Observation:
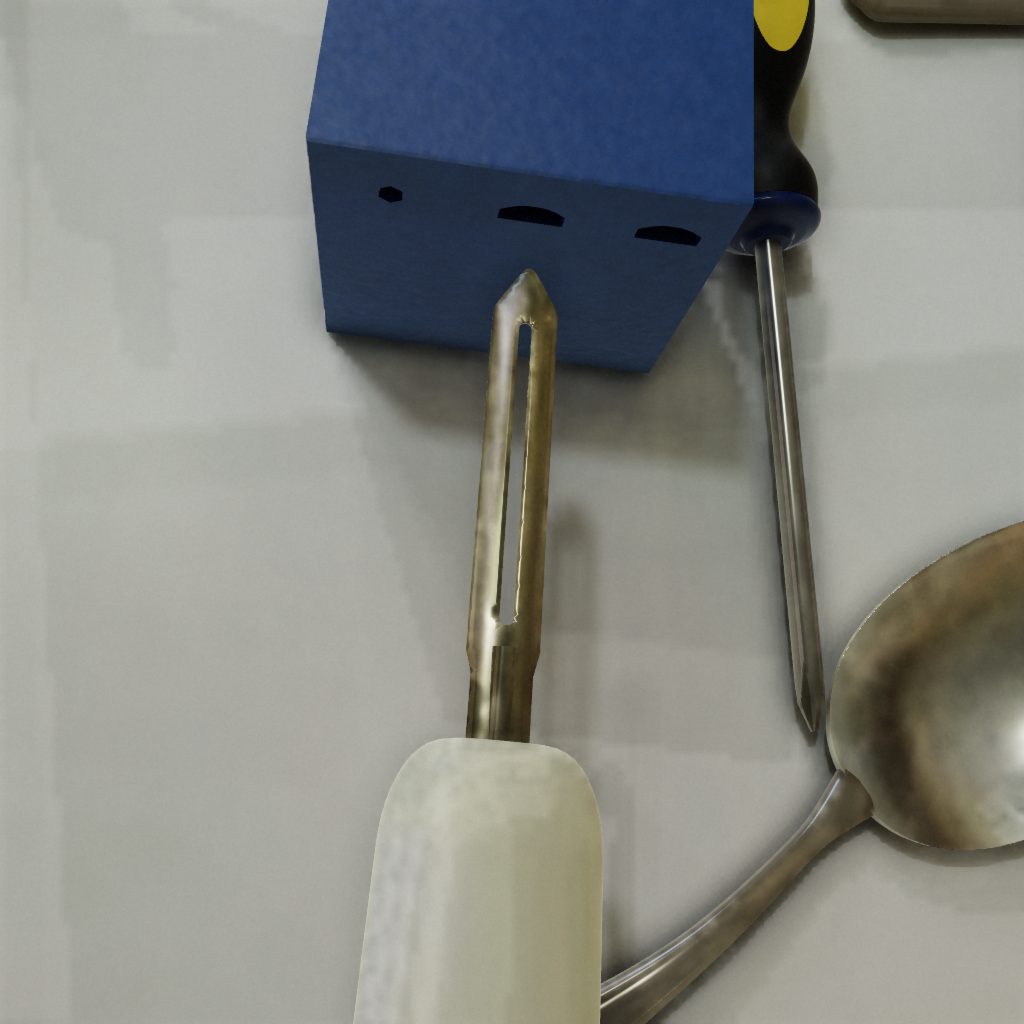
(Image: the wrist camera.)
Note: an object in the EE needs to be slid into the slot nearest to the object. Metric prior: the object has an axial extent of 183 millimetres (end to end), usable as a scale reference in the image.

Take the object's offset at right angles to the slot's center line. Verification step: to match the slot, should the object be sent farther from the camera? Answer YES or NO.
YES
